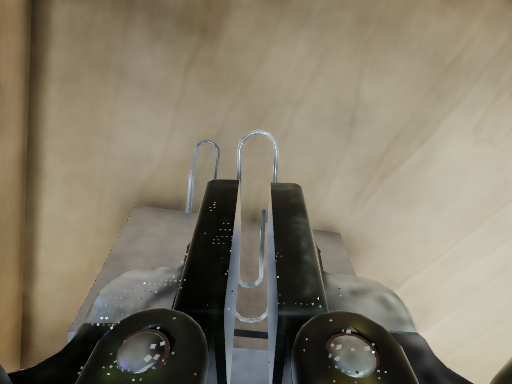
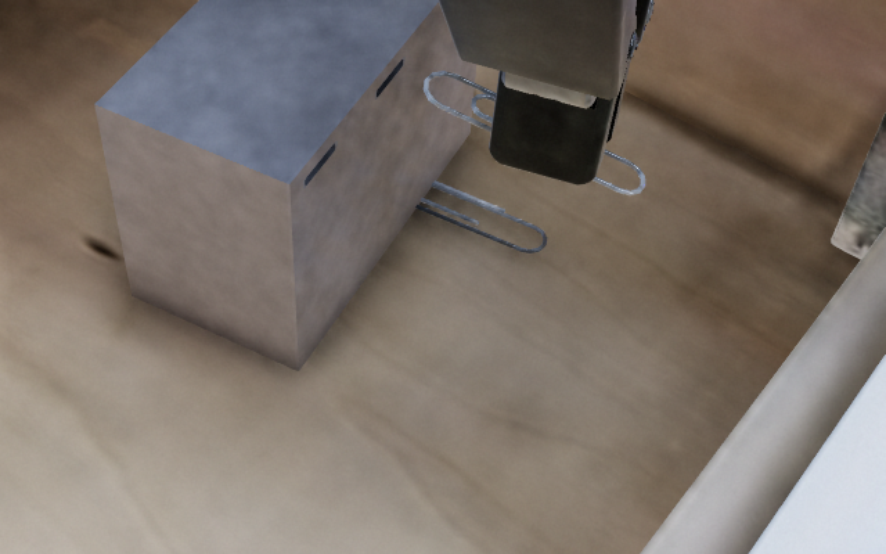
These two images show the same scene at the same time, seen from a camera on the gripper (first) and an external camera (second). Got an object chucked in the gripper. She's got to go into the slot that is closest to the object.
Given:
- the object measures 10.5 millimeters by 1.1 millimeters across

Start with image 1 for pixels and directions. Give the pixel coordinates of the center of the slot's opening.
(248, 333)
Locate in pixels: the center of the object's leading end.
(250, 322)
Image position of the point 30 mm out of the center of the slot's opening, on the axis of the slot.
(270, 250)
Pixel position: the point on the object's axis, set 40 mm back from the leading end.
(254, 170)
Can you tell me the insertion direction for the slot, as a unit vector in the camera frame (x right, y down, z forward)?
[-0.18, 0.85, 0.50]
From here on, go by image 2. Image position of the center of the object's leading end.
(424, 79)
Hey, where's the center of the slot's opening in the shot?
(390, 77)
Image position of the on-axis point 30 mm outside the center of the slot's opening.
(524, 129)
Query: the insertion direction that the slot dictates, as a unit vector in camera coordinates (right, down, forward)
[-0.89, -0.37, 0.25]
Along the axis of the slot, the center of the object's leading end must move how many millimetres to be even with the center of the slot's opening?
7.3 mm
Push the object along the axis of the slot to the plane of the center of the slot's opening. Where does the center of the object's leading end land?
(391, 67)
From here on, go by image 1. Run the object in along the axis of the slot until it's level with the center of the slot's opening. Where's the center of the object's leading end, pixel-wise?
(246, 340)
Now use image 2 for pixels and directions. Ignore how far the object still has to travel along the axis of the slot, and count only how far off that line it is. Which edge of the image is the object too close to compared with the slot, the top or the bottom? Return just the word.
top
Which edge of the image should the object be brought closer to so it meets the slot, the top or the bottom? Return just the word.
bottom
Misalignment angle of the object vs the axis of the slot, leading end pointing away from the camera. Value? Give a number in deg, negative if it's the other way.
-16
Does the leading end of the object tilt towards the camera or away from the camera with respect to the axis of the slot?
towards
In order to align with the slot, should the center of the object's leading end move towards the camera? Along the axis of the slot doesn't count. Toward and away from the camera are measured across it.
no
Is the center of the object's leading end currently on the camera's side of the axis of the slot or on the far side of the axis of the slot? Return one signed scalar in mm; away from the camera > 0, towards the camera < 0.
-1.0
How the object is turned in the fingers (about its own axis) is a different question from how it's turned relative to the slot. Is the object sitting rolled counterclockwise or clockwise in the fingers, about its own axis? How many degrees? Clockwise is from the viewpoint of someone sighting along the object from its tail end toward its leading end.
counterclockwise, 1°
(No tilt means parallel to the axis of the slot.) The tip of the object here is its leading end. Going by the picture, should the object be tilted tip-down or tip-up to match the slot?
tip-down
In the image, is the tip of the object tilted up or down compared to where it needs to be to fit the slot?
up
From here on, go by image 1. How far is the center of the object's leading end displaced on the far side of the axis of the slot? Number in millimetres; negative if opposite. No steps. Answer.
-2.3
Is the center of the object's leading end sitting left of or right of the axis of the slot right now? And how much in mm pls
left, 0.2 mm
